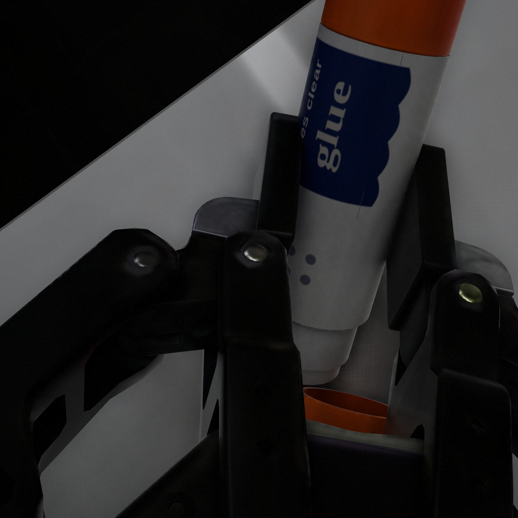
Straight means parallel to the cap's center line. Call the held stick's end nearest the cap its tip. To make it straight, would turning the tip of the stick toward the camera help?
Yes
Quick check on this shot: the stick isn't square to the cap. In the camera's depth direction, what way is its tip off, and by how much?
Away from the camera, 25.1°
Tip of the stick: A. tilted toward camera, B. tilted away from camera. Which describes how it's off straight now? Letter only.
B
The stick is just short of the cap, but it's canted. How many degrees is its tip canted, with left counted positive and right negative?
+2.9°
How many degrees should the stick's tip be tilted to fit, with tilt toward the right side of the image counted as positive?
2.9°
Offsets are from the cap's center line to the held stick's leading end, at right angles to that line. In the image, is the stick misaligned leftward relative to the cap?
Yes
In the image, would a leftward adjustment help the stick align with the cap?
No
